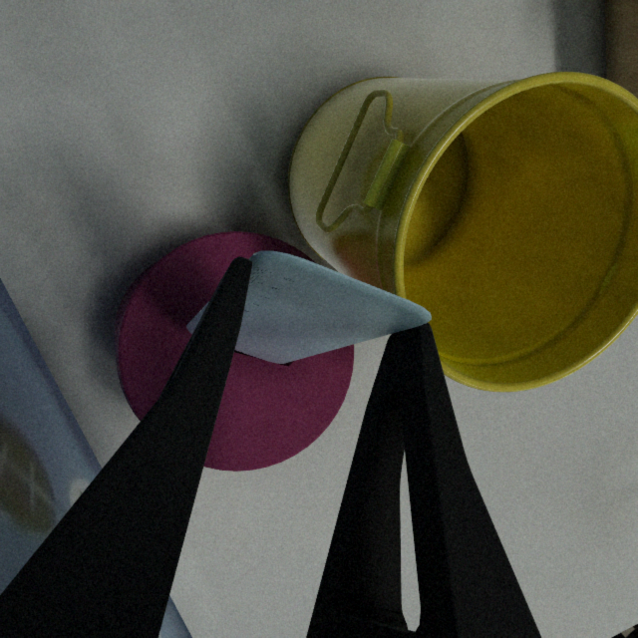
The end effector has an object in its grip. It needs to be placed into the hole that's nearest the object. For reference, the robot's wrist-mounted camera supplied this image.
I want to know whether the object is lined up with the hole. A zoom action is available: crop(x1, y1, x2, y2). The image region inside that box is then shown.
crop(130, 180, 410, 460)
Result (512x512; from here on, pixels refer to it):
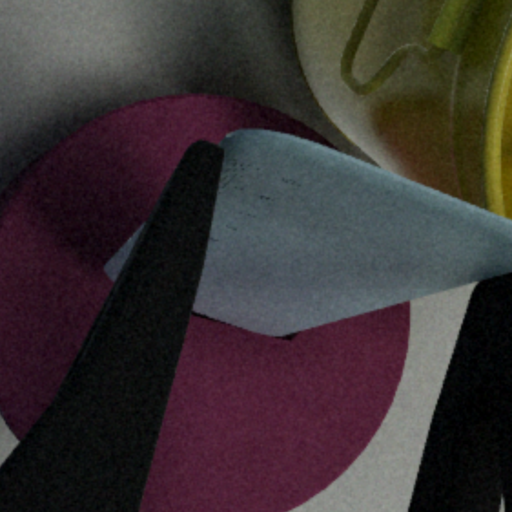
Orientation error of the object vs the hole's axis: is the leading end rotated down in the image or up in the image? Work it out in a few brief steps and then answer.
Leading end at (190,307)
50 mm back along its center line: (250,276)
If it were straight, that would be at (254,297)
The difference has a component of 21.1 px up in the image
At about 6.36 px/mm, that's 21.1 / 6.36 = 3.3 mm
Its rear end leans asin(3.3 / 50) = 4° that way, so its leading end points down in the image
Answer: down
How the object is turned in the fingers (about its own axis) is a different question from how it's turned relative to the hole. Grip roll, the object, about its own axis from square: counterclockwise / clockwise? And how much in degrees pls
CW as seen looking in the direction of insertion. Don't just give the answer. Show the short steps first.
Across its leading end, its midline runs from (116,281) to (261,331)
Square in the fingers, that would run from (115,283) to (262,329)
So it's rolled about 2° clockwise
Answer: 2° clockwise
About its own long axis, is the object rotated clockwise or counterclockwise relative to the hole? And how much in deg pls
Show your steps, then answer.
Across its leading end, its midline runs from (116,281) to (261,331)
Matched to the hole, that would run from (114,286) to (263,326)
So it's rolled about 4° clockwise
Answer: 4° clockwise
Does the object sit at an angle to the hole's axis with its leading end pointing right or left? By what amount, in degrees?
1° right
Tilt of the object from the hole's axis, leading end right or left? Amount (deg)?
1° right
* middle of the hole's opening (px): (209,310)
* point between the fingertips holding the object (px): (361,216)
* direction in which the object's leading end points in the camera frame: [-0.32, 0.14, 0.94]
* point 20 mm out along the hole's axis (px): (232,307)
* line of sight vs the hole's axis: 13°
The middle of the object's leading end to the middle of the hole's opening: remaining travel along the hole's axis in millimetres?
Can't tell exactly from nearly end-on: probably 0 to 15 mm. A look from the side would help.
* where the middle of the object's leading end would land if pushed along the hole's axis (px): (183,308)
